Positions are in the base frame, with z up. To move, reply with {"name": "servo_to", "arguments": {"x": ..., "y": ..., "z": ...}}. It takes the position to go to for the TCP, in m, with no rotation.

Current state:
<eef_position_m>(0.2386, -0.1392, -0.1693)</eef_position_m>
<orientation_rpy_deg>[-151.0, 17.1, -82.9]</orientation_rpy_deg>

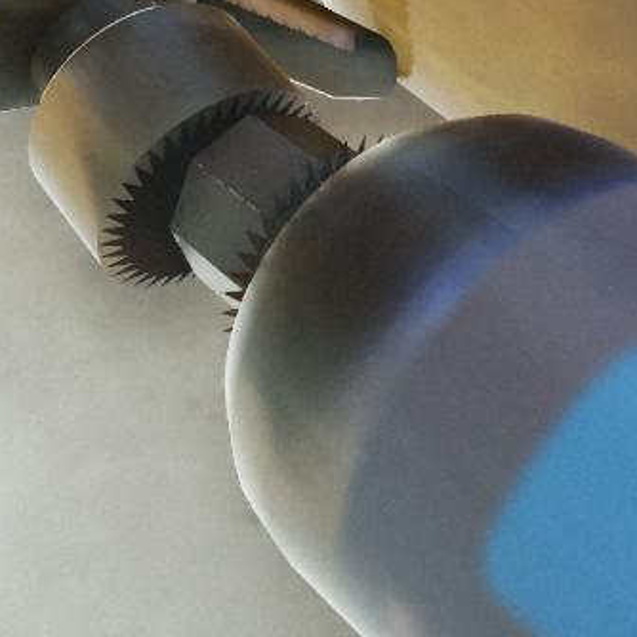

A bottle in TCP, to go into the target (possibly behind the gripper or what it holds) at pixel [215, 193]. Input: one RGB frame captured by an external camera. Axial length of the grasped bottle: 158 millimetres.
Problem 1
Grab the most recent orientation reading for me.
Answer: [-151.0, 17.1, -82.9]
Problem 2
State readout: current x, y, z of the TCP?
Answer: (0.2386, -0.1392, -0.1693)
